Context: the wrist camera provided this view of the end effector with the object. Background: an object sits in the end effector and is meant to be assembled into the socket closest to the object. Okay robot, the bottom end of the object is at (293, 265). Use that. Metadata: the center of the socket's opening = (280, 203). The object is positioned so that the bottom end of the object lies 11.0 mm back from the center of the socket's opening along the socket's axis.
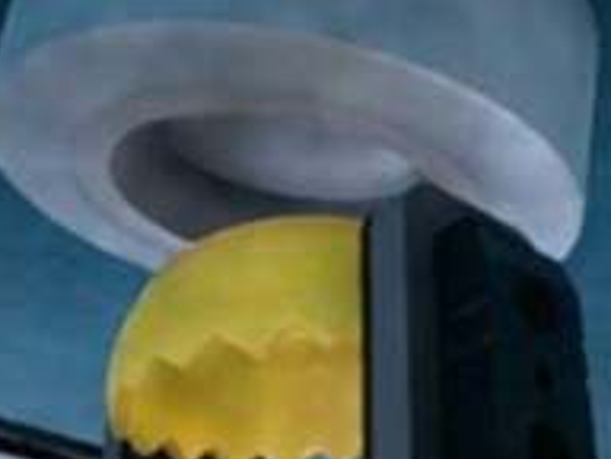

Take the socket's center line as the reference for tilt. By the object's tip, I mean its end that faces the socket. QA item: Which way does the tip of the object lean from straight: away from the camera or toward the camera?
The tip leans 5° away from the camera.

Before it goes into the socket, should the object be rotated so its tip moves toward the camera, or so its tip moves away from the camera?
It should be rotated so its tip moves toward the camera.

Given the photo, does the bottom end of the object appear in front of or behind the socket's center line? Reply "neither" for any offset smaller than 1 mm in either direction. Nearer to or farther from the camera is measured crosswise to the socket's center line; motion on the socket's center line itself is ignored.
in front

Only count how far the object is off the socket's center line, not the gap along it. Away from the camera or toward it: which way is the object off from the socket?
toward

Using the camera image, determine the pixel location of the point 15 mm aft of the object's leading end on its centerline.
(303, 375)

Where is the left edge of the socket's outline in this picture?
(108, 171)

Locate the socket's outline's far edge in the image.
(270, 267)

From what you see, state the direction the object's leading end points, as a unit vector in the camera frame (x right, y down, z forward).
[-0.09, -0.92, 0.37]

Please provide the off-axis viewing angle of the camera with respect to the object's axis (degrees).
64°

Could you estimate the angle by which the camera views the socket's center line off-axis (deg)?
65°

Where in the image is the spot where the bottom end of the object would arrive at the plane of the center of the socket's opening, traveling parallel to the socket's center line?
(307, 188)

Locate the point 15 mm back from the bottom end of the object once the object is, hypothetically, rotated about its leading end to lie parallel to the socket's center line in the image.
(274, 377)
